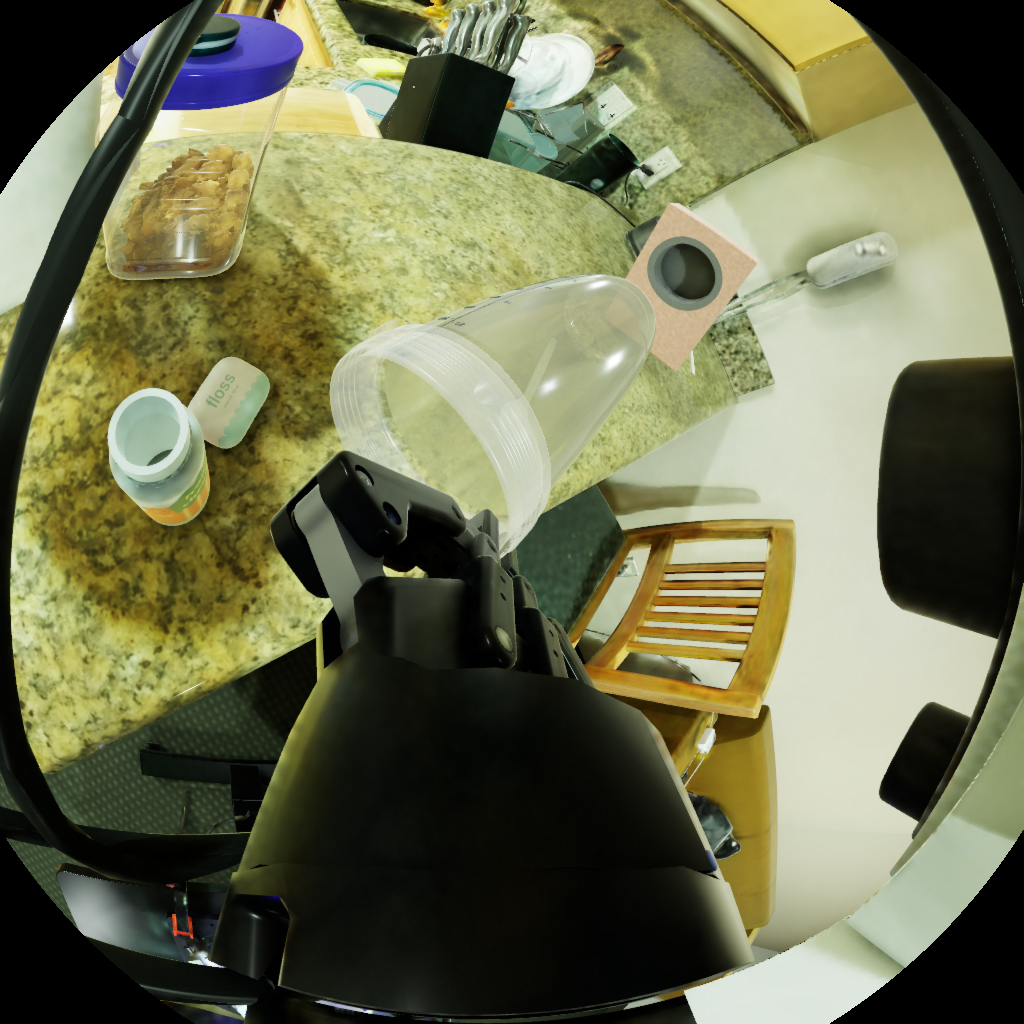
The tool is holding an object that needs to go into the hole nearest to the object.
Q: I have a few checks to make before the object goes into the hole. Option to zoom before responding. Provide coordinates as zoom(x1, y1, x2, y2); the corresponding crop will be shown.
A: zoom(230, 100, 790, 660)
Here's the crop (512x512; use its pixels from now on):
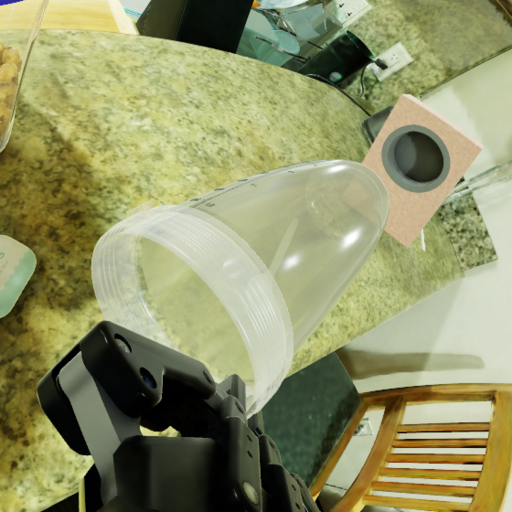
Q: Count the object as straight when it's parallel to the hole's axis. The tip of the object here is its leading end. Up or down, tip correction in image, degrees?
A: Down 2°
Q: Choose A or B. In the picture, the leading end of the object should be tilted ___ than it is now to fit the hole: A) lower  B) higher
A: A
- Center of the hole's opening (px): [415, 159]
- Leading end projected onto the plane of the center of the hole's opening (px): [421, 156]
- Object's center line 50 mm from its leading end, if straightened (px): [321, 218]
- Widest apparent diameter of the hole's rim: 58 px
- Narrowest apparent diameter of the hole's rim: 51 px
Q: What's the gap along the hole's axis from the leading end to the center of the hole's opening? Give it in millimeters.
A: Can't tell exactly from this far: roughly 260 to 316 mm. A closer look would help.
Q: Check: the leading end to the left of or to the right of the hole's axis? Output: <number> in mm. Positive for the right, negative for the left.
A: 8.5
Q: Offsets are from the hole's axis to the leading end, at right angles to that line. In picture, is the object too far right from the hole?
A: Yes
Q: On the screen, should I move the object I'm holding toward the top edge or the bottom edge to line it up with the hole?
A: bottom
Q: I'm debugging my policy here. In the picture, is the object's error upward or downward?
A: Upward
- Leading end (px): [349, 200]
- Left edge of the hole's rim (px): [387, 152]
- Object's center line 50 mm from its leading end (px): [319, 220]
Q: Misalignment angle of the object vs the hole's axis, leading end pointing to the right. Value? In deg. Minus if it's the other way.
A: 1
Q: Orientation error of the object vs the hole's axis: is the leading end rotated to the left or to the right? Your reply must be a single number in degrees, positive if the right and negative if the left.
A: 1
